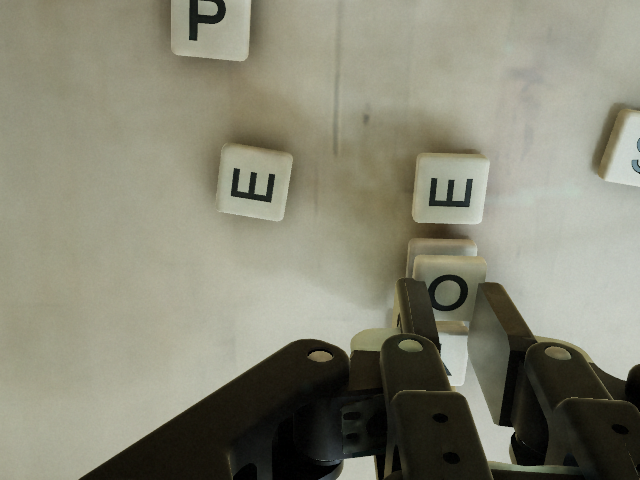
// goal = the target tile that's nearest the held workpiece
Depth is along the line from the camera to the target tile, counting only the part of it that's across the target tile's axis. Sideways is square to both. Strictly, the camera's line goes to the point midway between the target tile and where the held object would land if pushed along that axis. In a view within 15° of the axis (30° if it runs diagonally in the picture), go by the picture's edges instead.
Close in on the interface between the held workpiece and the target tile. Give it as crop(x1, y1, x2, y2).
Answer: crop(370, 210, 510, 350)
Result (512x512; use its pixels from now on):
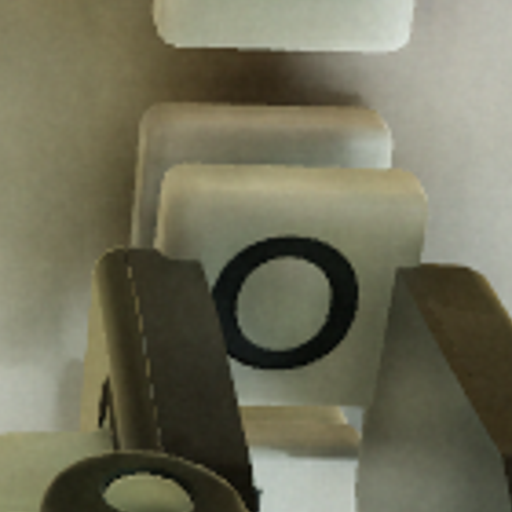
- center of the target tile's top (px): (261, 238)
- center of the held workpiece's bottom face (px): (276, 274)
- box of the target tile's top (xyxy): [128, 121, 399, 349]
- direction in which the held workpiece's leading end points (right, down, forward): [0.00, -0.47, 0.88]
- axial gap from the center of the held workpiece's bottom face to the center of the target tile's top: 6.2 mm
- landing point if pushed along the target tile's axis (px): (262, 237)

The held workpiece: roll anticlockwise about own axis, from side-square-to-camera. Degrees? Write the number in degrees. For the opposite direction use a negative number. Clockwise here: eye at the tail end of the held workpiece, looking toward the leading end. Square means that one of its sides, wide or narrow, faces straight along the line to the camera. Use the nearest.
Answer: -22

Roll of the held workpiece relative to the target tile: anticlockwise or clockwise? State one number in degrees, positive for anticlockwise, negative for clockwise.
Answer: 0

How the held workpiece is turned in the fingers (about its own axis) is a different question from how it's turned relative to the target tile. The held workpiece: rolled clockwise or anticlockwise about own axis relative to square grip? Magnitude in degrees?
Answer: anticlockwise, 1 degree
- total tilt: 5 degrees
